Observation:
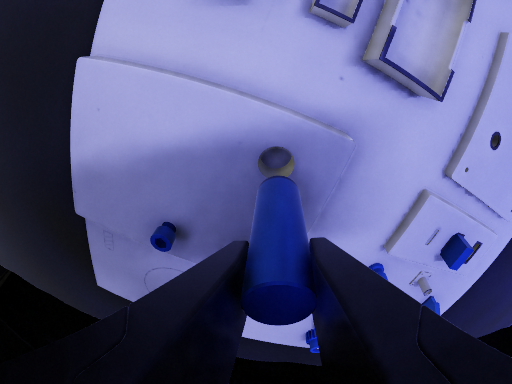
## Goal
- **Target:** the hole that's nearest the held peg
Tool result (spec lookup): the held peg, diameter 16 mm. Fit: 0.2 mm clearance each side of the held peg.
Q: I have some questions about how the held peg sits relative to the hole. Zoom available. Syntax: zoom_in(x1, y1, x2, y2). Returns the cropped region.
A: zoom_in(140, 0, 420, 280)
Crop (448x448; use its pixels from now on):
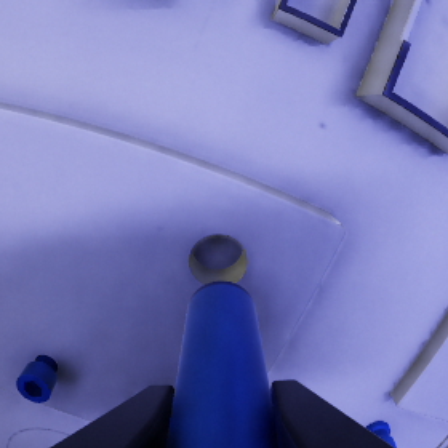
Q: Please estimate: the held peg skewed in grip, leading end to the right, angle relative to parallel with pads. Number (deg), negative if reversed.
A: -2
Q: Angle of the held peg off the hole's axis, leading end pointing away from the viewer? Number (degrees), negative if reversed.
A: 2
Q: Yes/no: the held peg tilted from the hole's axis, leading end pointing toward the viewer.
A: No
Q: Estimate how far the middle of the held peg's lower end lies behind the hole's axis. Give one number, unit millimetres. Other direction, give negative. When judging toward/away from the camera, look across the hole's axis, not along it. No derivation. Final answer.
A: 2.5
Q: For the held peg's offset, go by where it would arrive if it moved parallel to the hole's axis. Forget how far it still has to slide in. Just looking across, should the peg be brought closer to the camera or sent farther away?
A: closer
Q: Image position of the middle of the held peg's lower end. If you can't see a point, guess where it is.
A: (221,311)
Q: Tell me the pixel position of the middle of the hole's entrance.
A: (217,262)
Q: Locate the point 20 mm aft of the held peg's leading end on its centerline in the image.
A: (221,360)
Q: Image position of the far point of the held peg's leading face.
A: (222,340)
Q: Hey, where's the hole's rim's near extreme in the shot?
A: (216,234)
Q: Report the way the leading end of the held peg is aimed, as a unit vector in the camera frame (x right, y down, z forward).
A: [0.07, -0.46, 0.89]
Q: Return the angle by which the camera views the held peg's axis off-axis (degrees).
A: 28°
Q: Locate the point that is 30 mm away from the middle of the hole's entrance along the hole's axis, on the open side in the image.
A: (219,313)
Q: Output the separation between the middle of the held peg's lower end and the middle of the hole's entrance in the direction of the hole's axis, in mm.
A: 24.5 mm
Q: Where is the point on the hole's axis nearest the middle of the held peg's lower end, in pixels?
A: (219,302)
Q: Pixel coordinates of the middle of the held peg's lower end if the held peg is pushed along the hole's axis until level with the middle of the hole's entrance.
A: (219,270)
